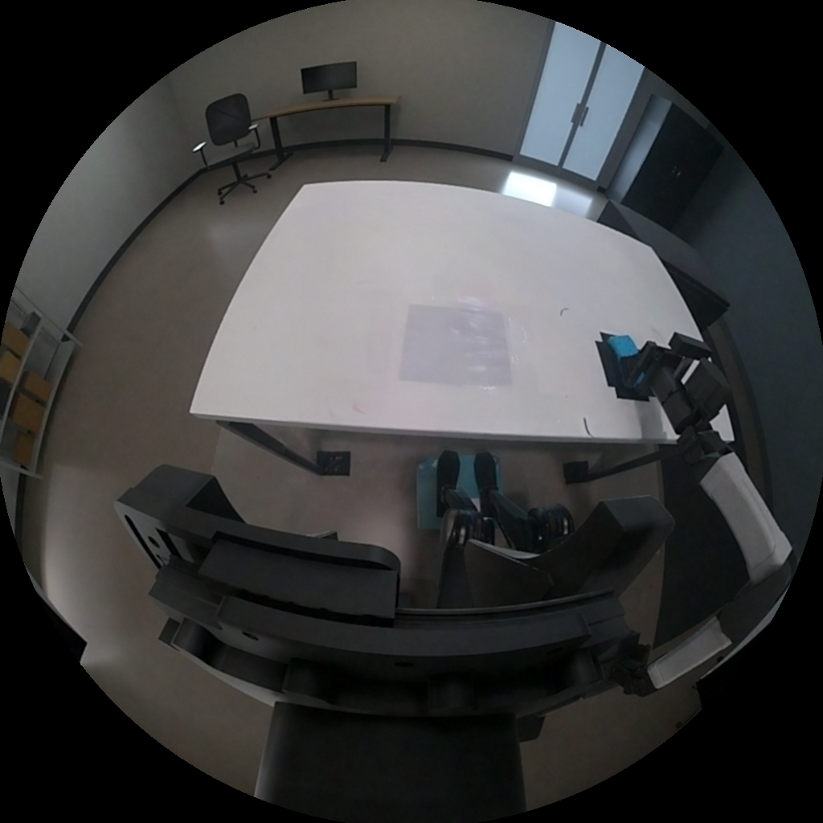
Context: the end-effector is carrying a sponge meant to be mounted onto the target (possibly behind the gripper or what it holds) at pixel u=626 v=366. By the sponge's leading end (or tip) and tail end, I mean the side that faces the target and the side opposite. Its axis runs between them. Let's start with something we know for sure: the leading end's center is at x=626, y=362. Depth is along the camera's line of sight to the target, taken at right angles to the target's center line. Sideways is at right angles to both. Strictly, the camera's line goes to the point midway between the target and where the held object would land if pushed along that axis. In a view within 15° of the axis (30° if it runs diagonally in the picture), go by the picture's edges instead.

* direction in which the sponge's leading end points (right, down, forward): [-0.06, 0.36, 0.93]
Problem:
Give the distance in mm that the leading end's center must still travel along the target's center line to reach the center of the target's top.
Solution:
Can't tell exactly at this size: probably 0 to 42 mm. A closer look would help.
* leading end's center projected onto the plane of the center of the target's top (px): x=626, y=362
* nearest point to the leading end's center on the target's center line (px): x=627, y=365
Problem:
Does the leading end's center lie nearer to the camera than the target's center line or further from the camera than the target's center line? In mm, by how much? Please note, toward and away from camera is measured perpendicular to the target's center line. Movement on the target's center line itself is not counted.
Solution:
Unclear from this view: somewhere between 1.0 mm further and 18.0 mm further. A closer look or another angle would help.
